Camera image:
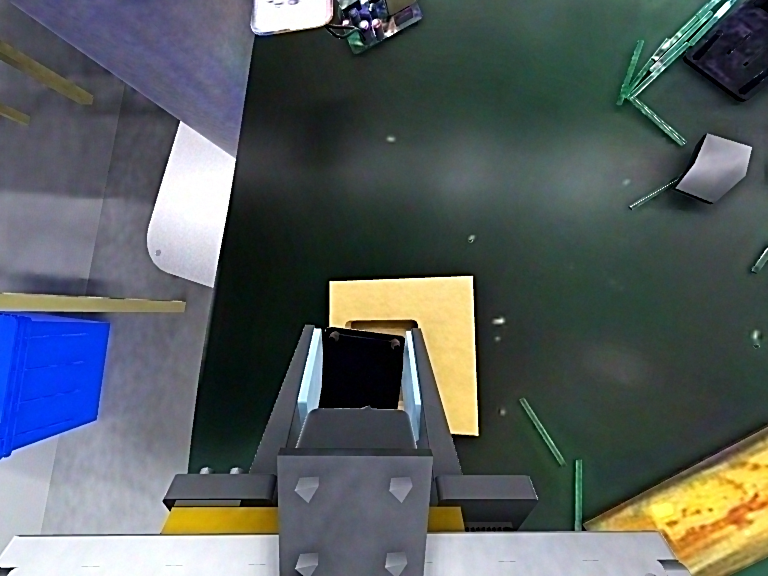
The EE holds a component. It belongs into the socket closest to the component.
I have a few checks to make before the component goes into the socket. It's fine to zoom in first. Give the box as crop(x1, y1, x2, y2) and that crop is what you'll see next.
crop(250, 250, 460, 460)
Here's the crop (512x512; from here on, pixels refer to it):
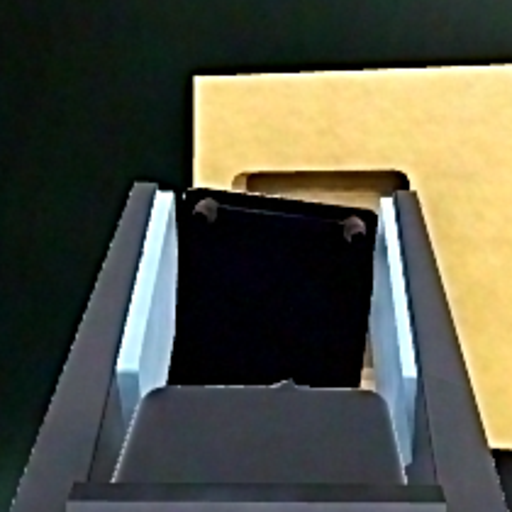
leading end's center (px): (268, 307)
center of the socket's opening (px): (319, 273)
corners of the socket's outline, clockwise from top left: (230, 171), (410, 169), (414, 383), (231, 374)
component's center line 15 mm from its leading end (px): (265, 328)
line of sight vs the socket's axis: 16°
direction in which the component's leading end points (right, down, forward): [-0.04, 0.02, 1.00]
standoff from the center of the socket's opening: 26.1 mm
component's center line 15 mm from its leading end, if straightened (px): (243, 323)
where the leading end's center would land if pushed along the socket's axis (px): (302, 286)
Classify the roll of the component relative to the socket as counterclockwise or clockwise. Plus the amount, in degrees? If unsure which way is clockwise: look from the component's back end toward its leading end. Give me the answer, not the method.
clockwise, 9°
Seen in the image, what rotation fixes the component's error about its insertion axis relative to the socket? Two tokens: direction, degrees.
anticlockwise 9
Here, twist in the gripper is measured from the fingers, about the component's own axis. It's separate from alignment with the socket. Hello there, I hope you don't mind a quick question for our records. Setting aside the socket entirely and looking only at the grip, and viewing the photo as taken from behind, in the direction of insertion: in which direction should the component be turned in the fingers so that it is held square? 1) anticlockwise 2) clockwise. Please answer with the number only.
1
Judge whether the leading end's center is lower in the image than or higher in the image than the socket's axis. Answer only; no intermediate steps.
lower
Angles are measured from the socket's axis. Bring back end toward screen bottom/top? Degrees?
Toward screen top, 4°
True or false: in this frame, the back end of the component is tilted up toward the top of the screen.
False
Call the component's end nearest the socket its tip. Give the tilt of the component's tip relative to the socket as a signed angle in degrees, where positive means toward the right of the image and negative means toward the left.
-15°
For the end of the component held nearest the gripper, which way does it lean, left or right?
right
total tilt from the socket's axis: 15°
